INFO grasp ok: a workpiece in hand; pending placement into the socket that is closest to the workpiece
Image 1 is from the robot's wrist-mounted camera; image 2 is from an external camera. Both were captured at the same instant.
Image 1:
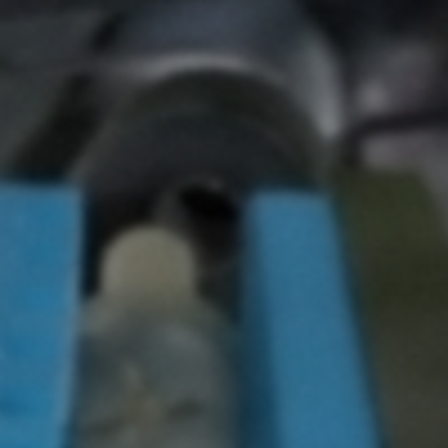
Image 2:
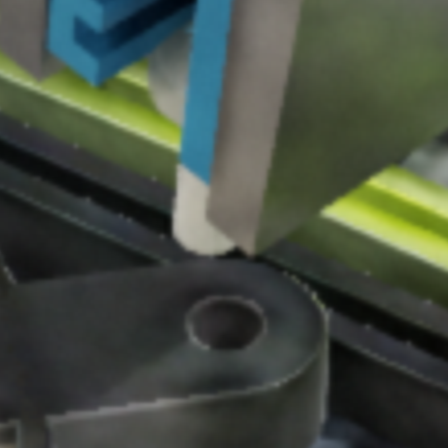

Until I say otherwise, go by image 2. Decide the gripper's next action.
Tilt the workpiece's rear end 3° left and 6° farther from the camera, pivoting on its leading end. Move the workpiece 1.2 mm right and 1.1 mm closer to the camera. Then slide it straight in.
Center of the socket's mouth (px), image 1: [200, 226]
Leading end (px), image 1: [148, 266]
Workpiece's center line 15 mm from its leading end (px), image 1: [144, 413]
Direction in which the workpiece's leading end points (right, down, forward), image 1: [0.02, -0.41, 0.91]
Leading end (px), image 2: [207, 233]
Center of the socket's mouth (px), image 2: [226, 322]
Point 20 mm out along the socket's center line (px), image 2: [232, 51]
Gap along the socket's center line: 5.8 mm
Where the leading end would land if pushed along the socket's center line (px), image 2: [205, 309]
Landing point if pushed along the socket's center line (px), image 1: [165, 224]
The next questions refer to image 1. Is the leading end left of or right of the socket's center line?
Left
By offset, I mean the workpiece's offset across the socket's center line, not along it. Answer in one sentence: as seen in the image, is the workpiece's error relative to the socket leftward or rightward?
Its error is leftward.
